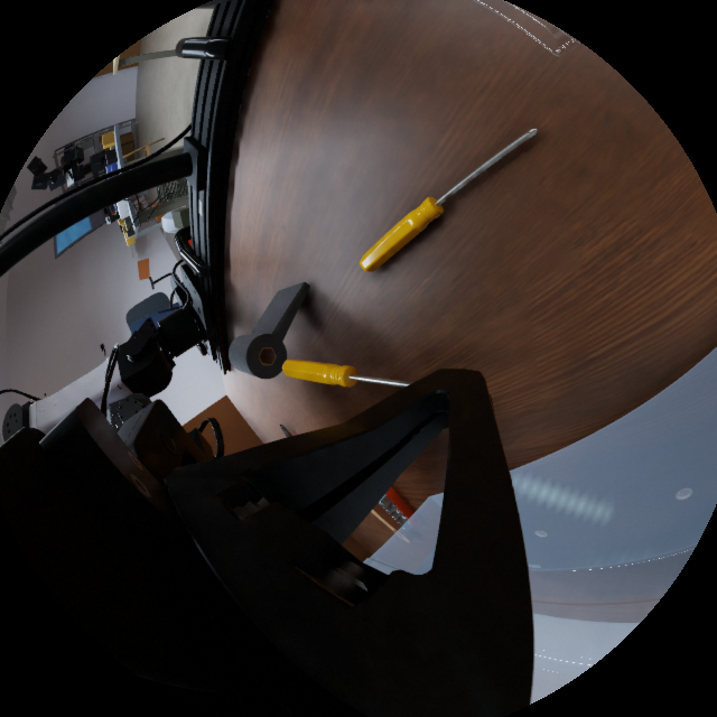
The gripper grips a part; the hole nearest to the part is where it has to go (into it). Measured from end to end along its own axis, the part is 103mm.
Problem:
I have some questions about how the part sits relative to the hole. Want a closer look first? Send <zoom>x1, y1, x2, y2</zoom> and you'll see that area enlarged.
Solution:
<zoom>230, 310, 350, 430</zoom>
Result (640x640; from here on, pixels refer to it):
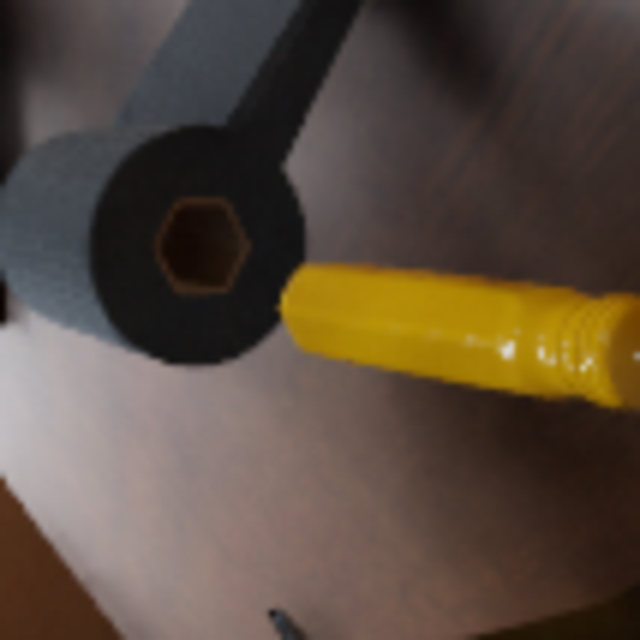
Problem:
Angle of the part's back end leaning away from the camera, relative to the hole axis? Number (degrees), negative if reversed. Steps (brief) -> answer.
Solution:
If it were straight, the part would be seen about 28° from end-on
It's seen about 29° from end-on
Its back end leans 29 - 28 = 1° farther from the camera, so its leading end points closer to the camera
Final answer: 1
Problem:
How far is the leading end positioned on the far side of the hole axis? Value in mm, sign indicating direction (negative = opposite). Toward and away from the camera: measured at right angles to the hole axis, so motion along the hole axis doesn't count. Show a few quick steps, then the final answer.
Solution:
Leading end at (312, 305), hole at (201, 246)
Gap along the axis ≈ 26.5 mm
Pushed straight in, it lands at (212, 285)
Its miss has a component of 17.0 px farther from the camera
Scale that way ≈ 7.56 px/mm
Offset = 17.0 / 7.56 = 2.2 mm
Final answer: 2.2
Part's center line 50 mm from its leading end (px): (627, 352)
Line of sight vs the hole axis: 23°
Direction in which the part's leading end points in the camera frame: [-0.69, -0.04, 0.73]
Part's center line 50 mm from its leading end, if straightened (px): (619, 365)
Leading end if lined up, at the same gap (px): (300, 261)
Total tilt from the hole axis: 1°
